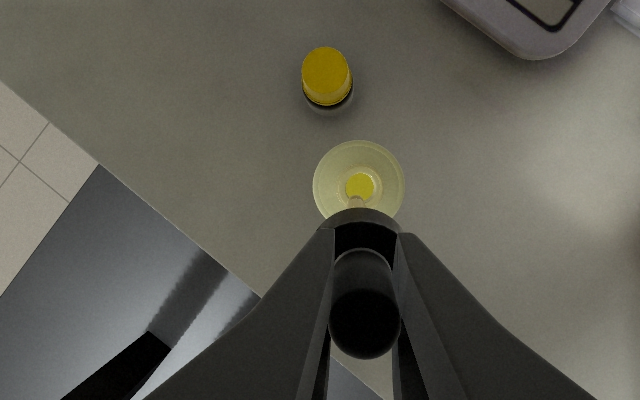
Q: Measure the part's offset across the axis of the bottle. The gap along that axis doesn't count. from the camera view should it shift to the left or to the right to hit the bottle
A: to the right

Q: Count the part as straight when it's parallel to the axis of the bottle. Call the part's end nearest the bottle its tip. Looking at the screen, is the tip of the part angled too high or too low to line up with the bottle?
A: Too high

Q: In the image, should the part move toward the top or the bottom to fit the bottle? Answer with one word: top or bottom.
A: top

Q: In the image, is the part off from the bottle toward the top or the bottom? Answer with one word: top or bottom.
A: bottom
